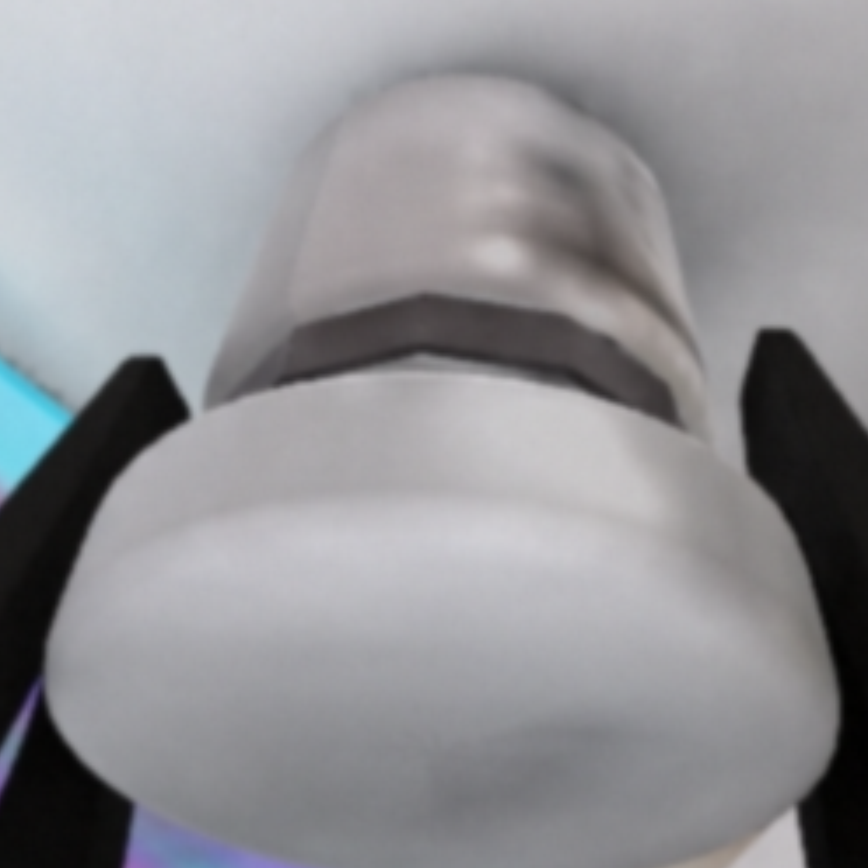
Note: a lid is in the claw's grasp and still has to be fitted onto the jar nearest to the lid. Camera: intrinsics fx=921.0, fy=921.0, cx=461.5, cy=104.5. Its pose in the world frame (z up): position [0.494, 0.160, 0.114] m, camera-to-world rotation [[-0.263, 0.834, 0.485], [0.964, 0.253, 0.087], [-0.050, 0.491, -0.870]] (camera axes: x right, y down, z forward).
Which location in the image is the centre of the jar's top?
(451, 534)
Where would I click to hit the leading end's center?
(444, 609)
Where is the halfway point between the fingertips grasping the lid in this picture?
(454, 372)
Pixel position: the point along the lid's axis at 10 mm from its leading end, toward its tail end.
(436, 739)
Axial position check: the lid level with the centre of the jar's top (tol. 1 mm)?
No
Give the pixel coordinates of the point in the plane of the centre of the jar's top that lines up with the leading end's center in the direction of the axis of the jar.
(454, 465)
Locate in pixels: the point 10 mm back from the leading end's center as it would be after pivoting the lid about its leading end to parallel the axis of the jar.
(435, 735)
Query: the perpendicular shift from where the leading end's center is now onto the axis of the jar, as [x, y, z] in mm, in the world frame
[10.5, 2.5, 0.0]
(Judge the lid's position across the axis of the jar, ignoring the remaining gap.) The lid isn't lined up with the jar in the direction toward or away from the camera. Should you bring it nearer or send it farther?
Farther
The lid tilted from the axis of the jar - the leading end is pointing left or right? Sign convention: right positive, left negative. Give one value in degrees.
-1
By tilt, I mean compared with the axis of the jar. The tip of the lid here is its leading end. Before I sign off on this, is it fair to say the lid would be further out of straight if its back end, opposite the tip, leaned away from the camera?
Yes
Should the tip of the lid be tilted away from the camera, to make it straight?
Yes
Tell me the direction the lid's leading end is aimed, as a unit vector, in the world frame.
[-0.07, -0.02, -1.00]
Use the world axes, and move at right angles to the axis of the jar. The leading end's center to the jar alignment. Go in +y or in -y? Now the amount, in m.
+y, 0.0025 m
